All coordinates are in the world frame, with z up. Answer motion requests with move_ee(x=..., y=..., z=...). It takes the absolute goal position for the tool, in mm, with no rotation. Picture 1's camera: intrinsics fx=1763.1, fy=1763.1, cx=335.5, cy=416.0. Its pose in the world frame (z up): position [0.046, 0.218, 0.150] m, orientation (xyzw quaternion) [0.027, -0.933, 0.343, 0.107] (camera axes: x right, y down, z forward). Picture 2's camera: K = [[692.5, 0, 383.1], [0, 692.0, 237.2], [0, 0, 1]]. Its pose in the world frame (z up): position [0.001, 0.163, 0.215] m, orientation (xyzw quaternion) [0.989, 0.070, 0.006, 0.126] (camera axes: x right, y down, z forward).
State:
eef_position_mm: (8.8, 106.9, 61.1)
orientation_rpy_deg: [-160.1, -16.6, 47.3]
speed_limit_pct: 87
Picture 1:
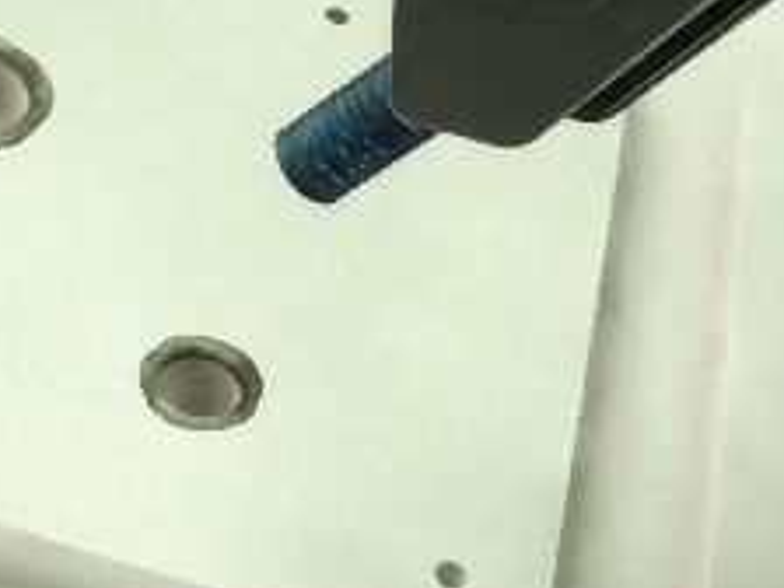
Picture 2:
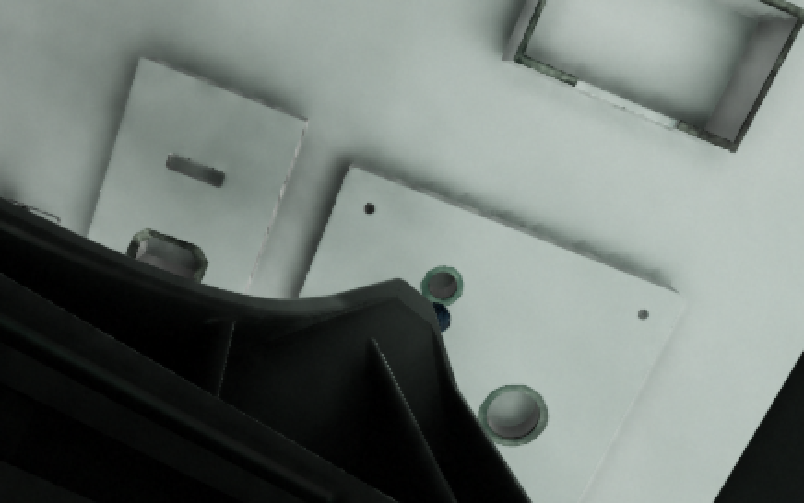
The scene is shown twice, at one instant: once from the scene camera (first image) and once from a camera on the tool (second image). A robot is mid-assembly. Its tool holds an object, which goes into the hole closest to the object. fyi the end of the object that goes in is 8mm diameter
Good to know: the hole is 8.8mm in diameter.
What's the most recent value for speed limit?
87%
